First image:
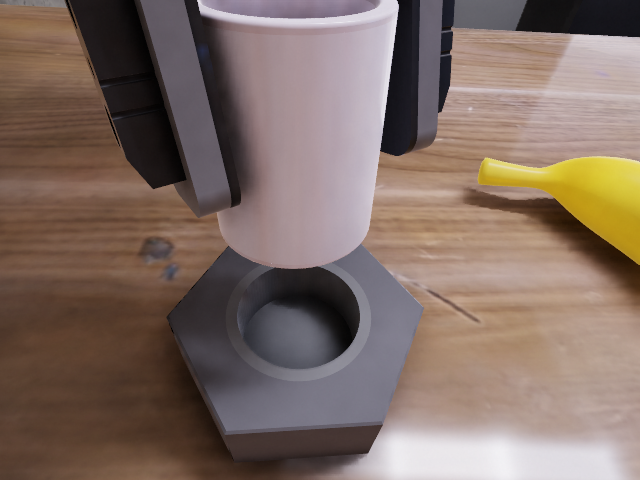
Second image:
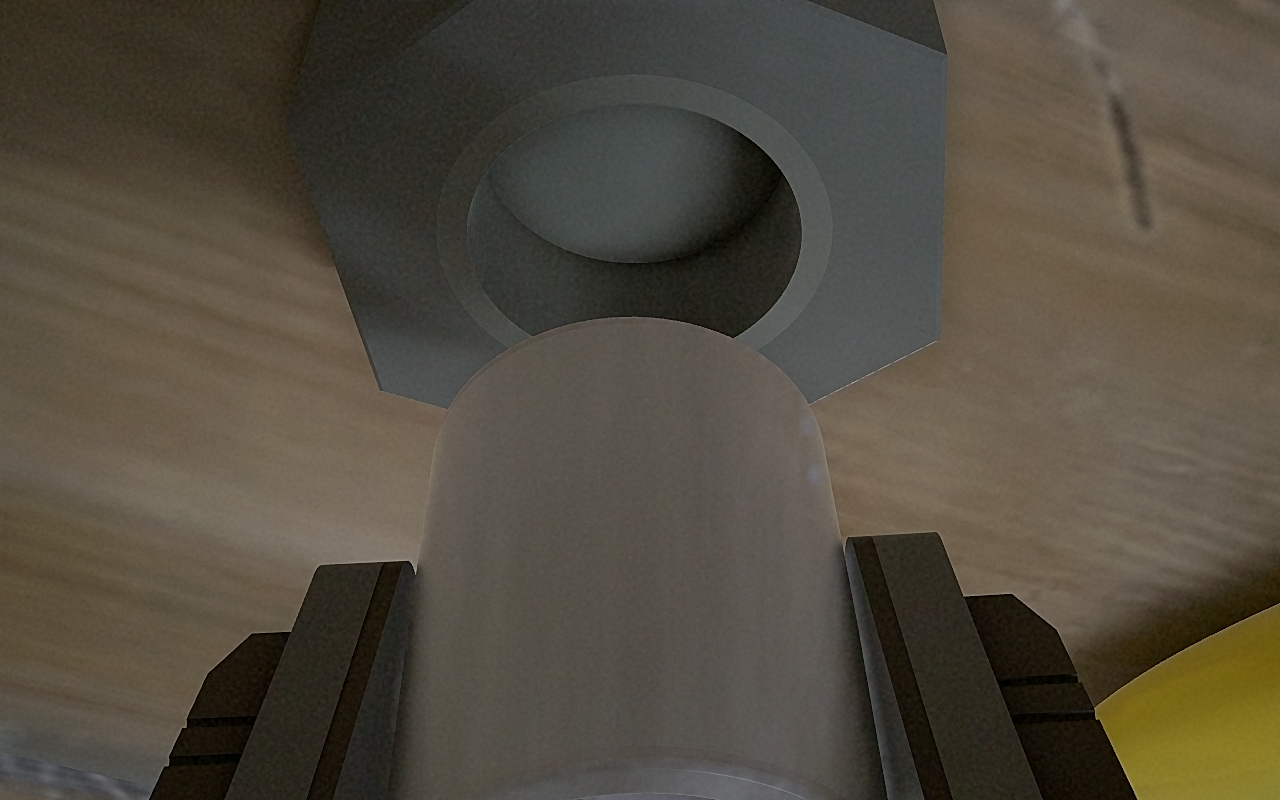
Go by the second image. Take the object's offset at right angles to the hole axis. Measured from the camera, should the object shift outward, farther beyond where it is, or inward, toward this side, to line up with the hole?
Outward

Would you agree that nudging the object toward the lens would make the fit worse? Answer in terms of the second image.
Yes

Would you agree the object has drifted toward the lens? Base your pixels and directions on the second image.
Yes

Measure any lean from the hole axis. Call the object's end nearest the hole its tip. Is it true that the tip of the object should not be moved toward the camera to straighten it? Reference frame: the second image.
No

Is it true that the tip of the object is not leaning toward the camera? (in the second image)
Yes
